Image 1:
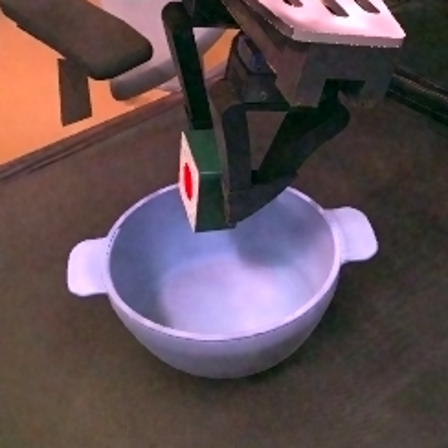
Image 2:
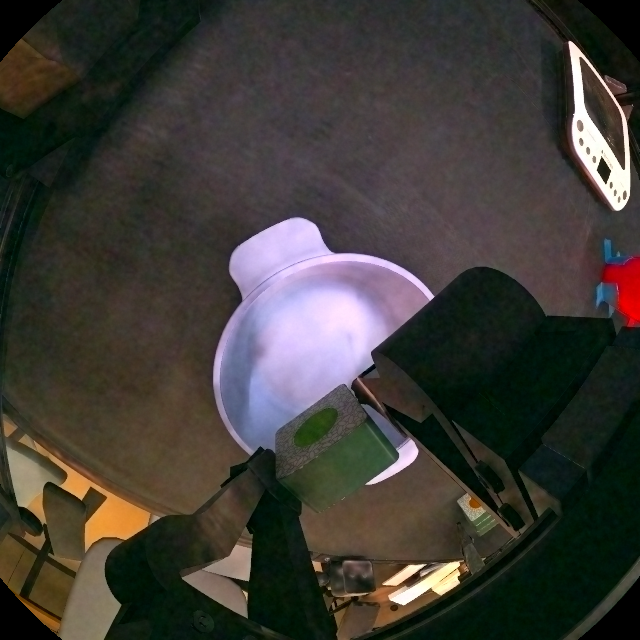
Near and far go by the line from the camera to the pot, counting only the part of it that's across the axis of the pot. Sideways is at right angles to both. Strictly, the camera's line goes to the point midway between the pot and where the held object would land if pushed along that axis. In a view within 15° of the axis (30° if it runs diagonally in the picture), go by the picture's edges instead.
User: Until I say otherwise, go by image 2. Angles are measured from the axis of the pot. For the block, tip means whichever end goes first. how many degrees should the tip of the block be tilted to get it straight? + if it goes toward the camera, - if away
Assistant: +9.2°
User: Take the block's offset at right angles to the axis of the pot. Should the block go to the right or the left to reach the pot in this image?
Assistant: The right
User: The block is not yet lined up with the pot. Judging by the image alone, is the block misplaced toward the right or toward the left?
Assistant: Toward the left
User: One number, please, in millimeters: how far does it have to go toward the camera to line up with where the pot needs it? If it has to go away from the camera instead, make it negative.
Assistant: +6.0 mm
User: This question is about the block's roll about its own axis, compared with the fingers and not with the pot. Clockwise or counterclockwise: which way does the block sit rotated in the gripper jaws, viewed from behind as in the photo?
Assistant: Clockwise
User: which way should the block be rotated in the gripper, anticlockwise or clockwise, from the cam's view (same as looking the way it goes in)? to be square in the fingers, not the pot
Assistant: anticlockwise
